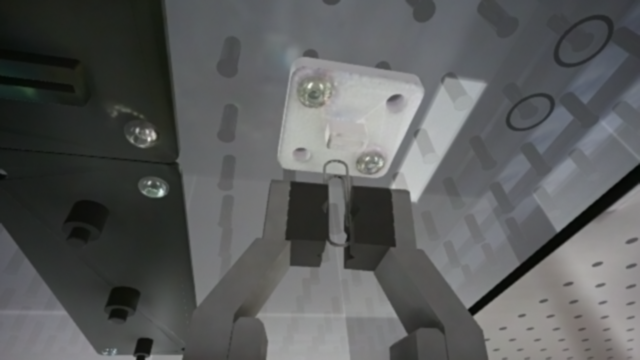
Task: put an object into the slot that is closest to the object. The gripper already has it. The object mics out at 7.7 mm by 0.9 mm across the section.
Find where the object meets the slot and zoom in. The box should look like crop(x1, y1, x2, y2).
crop(270, 130, 400, 260)
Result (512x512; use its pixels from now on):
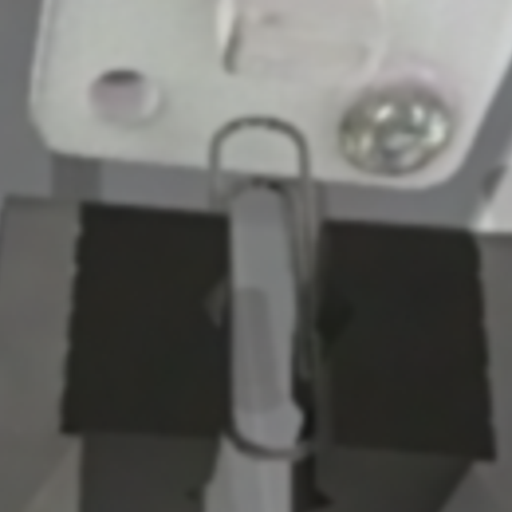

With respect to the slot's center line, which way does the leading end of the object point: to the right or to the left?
Right

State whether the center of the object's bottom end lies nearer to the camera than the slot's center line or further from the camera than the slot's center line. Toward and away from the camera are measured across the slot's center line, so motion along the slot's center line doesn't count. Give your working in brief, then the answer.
Leading end at [258, 118], slot at [305, 50]
Gap along the axis ≈ 2.7 mm
Pushed straight in, it lands at [254, 95]
Its miss has a component of 35.7 px further from the camera
Scale that way ≈ 9.36 px/mm
Offset = 35.7 / 9.36 = 3.8 mm
Final answer: Further

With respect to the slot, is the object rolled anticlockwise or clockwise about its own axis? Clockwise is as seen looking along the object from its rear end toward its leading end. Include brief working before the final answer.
Across its leading end, its midline runs from [221, 118] to [294, 118]
Matched to the slot, that would run from [222, 112] to [293, 124]
So it's rolled about 12° anticlockwise
Final answer: Anticlockwise

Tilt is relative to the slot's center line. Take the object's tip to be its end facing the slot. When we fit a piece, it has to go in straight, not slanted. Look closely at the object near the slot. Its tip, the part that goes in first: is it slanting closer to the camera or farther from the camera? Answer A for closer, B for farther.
B

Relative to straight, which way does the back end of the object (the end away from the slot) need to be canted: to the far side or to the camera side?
Far side

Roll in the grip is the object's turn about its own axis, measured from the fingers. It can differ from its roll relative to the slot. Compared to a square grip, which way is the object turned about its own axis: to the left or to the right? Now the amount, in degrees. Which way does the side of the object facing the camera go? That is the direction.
Left, 6 degrees
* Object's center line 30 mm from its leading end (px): [266, 403]
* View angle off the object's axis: 36 degrees
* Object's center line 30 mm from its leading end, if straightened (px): [304, 438]
